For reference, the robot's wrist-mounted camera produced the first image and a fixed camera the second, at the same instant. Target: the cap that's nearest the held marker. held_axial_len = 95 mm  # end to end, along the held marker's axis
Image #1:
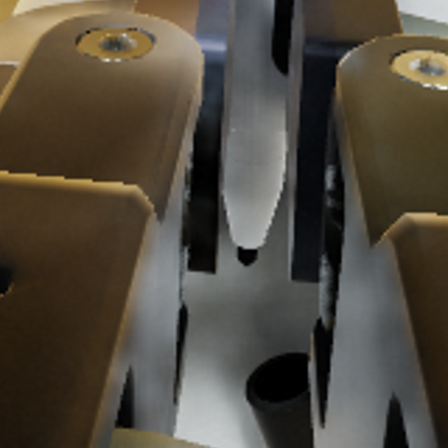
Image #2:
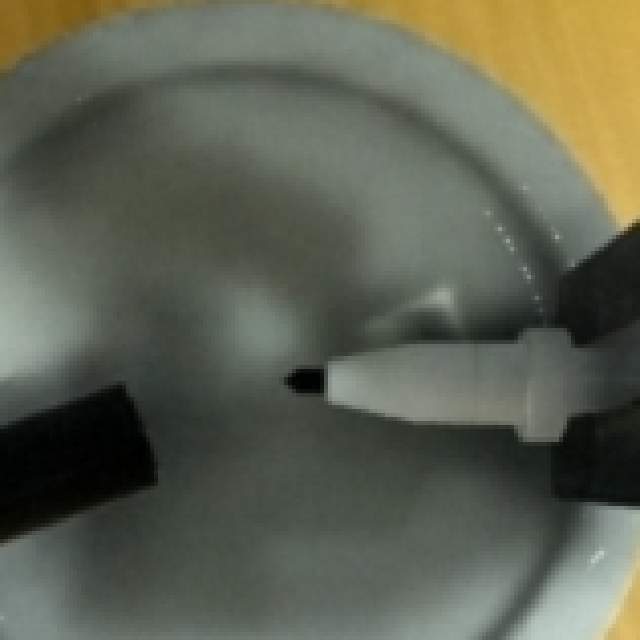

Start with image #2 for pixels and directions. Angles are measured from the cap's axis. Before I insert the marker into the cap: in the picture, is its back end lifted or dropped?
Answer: Dropped
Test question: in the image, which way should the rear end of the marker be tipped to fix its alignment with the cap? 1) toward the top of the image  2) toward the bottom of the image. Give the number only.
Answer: 1
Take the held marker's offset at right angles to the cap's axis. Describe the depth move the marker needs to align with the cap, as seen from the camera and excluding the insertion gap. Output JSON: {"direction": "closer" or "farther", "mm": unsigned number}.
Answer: {"direction": "closer", "mm": 3.6}
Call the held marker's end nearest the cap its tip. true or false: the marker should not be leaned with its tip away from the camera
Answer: true
